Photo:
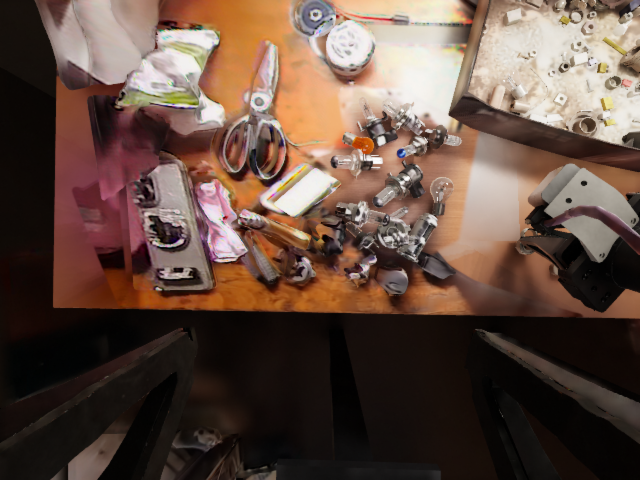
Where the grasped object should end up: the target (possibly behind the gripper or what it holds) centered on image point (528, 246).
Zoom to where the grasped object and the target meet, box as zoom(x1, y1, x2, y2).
zoom(470, 200, 570, 300)
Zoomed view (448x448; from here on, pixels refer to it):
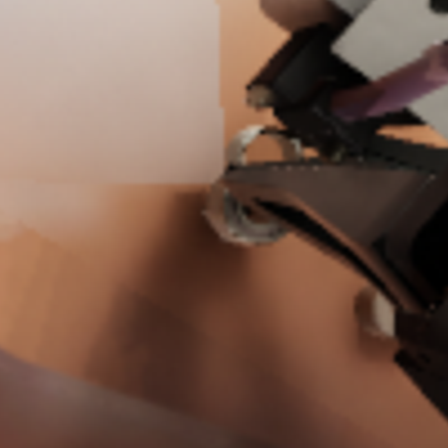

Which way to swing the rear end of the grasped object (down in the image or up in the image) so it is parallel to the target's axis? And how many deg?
up, 2.7°

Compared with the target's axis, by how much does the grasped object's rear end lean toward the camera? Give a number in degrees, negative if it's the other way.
3.7

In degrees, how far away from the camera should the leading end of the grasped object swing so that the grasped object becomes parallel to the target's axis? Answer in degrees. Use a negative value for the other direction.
-3.7

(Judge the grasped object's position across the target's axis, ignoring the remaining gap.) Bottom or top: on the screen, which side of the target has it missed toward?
top

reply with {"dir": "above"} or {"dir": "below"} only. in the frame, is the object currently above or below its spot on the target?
{"dir": "above"}

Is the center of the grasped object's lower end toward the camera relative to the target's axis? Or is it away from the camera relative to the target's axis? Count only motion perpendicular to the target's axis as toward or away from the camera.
toward

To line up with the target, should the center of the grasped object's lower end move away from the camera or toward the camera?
away
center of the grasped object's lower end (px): [255, 157]
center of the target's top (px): [261, 207]
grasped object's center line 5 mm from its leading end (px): [267, 157]
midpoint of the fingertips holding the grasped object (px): [263, 154]
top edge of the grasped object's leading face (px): [253, 127]
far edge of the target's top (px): [299, 205]
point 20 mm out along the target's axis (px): [312, 205]
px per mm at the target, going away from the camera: 3.5
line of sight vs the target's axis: 34.9°
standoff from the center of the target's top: 3.0 mm
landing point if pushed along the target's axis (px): [248, 158]
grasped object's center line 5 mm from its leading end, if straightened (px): [268, 156]
